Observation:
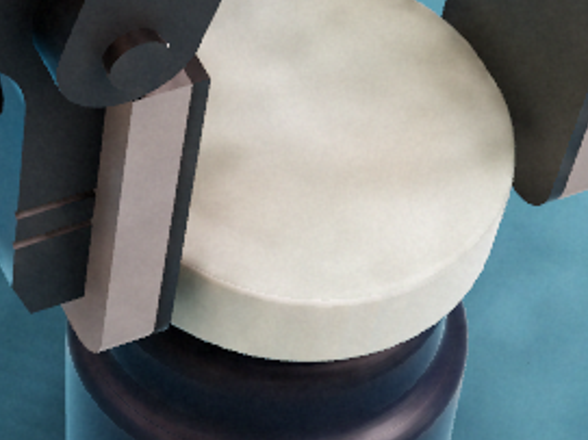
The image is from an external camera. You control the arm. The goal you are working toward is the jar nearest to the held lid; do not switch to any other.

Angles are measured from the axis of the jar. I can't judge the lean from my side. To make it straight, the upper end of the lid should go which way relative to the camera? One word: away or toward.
away
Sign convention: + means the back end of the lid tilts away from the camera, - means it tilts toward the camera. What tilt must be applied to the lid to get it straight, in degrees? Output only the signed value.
+7
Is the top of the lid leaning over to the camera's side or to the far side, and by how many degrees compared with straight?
To the camera's side, 7 degrees.
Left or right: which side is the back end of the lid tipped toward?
Right
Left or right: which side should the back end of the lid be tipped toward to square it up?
Left
